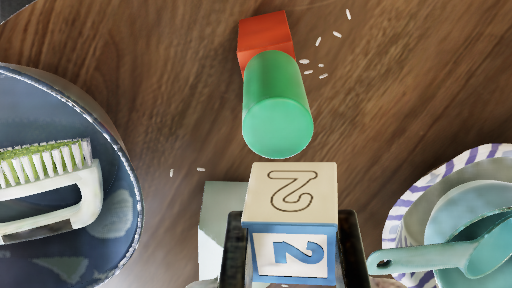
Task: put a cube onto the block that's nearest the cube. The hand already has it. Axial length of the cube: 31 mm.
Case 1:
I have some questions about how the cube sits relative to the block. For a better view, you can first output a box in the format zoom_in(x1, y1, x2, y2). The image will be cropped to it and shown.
zoom_in(140, 0, 420, 280)
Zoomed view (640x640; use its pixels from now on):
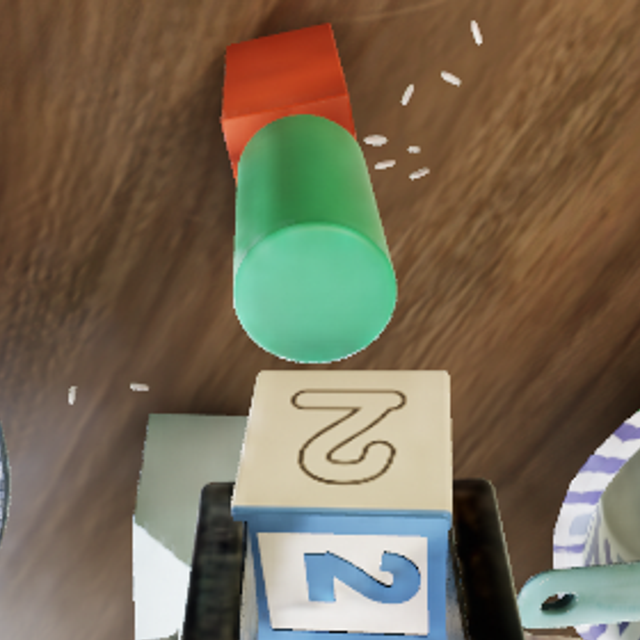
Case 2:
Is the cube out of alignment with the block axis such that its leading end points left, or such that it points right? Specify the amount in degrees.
9° right
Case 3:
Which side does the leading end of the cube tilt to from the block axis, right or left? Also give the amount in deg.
9° right
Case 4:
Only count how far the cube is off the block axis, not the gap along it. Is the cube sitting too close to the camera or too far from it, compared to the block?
Too far
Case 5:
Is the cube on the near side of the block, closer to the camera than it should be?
No
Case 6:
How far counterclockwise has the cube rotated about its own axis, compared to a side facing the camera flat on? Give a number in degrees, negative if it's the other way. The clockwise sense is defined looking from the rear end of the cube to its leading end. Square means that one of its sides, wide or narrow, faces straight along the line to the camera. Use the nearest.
6
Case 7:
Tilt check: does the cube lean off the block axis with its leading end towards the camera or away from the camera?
Towards
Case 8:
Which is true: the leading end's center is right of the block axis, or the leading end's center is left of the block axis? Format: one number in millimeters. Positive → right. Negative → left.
4
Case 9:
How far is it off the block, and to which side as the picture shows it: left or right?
4 mm to the right
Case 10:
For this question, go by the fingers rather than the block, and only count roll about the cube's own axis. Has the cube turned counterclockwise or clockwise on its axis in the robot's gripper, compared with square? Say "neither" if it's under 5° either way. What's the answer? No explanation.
neither
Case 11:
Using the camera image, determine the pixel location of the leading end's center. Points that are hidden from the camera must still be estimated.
[356, 438]
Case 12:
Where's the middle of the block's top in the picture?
[315, 298]
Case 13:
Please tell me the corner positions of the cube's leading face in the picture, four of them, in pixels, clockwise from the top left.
[257, 367], [449, 368], [448, 503], [275, 499]
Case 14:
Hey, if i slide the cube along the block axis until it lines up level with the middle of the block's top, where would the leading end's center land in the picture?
[347, 374]
